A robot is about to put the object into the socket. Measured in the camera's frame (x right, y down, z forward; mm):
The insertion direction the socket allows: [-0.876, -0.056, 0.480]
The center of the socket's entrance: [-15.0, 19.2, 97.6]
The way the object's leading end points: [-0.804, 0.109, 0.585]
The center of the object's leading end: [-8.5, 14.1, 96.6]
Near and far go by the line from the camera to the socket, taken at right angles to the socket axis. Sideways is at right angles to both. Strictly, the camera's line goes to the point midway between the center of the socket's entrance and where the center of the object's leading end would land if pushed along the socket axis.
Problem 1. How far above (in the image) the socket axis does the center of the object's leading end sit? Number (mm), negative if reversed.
+5.9
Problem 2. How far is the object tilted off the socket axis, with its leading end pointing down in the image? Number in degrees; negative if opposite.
+7
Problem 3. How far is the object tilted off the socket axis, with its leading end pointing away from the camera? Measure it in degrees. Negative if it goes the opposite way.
+9
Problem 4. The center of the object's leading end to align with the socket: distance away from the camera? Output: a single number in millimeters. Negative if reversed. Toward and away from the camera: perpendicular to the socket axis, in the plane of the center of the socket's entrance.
-0.8
